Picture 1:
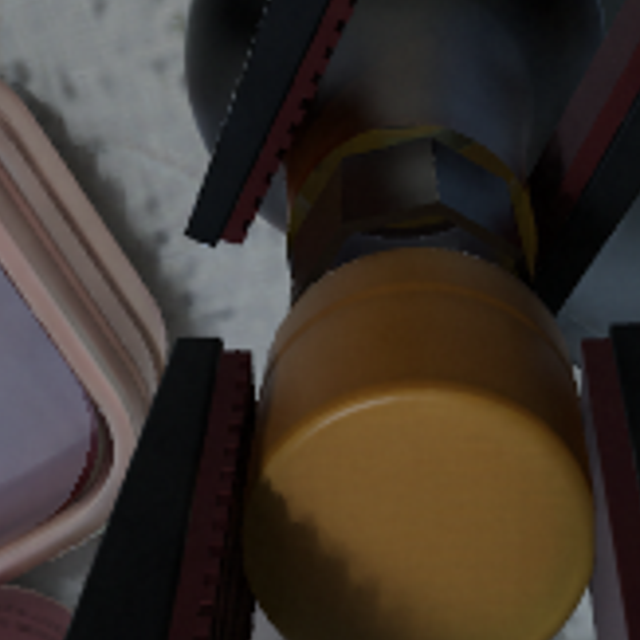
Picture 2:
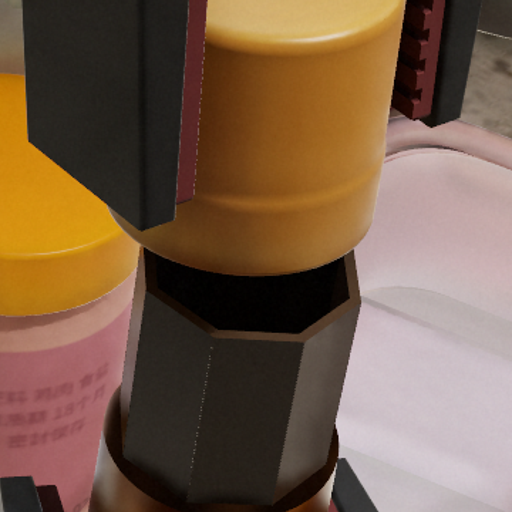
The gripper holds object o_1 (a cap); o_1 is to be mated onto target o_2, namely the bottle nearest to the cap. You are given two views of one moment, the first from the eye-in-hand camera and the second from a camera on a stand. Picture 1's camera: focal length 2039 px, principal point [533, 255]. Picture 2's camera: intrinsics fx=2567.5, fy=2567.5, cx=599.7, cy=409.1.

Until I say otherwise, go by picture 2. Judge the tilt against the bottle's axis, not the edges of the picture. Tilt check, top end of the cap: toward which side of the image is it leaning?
Left
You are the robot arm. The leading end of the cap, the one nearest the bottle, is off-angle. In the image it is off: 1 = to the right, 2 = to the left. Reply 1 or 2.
1
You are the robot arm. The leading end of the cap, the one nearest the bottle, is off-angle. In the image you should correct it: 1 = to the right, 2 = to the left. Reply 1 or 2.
2
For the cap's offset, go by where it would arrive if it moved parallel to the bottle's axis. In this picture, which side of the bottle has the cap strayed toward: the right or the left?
It has strayed toward the left.
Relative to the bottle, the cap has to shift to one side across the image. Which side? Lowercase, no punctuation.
right
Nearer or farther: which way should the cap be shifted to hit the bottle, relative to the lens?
Nearer
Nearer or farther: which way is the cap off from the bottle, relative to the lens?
Farther
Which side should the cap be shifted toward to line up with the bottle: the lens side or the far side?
the lens side
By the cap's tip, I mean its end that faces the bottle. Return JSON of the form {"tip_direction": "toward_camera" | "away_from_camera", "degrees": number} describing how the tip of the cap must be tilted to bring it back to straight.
{"tip_direction": "away_from_camera", "degrees": 5.6}
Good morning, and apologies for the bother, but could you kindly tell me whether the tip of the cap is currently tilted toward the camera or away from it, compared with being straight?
Toward
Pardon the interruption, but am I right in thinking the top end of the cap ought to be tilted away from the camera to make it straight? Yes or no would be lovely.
No
